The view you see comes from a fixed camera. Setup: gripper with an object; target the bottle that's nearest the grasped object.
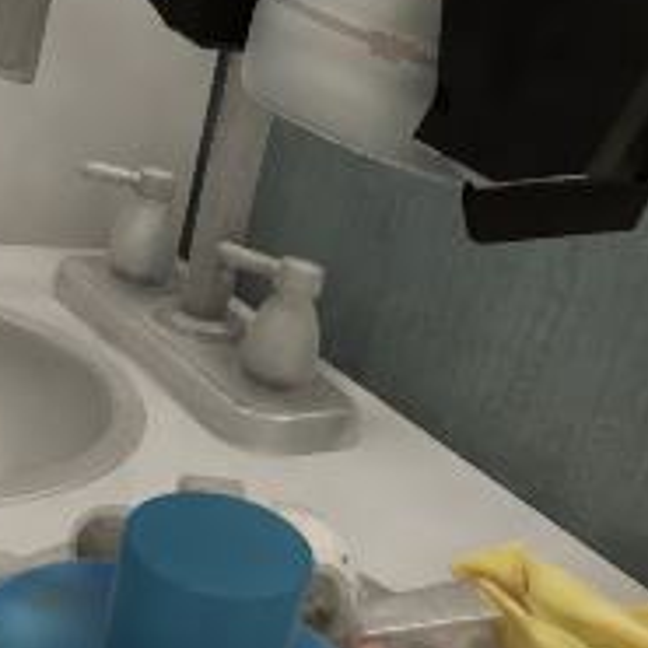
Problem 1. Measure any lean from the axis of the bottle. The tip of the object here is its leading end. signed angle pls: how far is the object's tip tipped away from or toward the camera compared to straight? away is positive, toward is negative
+2.2°
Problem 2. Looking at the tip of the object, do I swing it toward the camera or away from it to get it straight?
Toward
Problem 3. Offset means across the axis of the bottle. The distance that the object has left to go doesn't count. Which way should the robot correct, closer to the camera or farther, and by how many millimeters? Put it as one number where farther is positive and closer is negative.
-5.8 mm
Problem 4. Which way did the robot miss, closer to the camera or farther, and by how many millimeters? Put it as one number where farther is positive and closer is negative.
+5.8 mm
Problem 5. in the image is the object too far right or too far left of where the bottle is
too far right
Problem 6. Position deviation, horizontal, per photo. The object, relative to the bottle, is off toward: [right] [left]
Right
